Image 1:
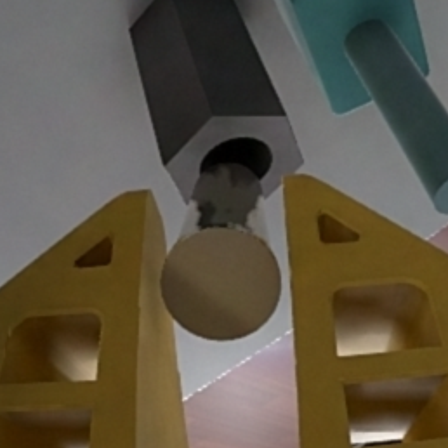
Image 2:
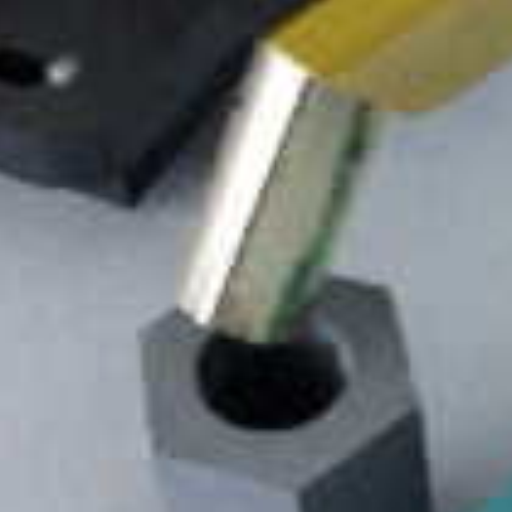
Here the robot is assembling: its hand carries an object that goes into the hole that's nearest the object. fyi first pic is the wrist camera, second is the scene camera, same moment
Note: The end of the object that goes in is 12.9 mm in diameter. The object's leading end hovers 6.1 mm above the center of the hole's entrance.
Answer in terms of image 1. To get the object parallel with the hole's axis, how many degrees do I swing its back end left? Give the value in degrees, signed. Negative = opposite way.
-5
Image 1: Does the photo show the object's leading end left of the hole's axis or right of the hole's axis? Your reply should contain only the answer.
left
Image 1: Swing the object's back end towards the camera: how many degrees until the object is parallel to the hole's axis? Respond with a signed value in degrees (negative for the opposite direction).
-36
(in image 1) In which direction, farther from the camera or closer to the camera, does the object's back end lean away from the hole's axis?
closer
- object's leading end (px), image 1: (228, 196)
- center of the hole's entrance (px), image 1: (236, 165)
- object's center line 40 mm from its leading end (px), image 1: (221, 273)
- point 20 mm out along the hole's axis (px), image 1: (266, 248)
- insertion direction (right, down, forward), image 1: [-0.29, -0.70, 0.65]
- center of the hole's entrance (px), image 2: (272, 367)
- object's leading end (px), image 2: (237, 305)
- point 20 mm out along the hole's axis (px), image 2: (240, 218)
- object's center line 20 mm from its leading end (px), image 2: (317, 103)
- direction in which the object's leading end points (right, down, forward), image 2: [-0.30, 0.88, 0.37]
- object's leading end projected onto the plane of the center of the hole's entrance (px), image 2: (247, 347)
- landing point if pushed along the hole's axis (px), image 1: (220, 173)
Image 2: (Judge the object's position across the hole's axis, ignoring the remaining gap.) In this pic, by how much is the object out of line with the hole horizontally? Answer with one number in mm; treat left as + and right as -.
+1.8 mm
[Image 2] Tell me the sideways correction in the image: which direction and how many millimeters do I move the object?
Right, 1.8 mm
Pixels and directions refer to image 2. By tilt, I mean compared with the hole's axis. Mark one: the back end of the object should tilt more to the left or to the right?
left
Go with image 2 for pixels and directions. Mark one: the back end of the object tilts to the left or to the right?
right
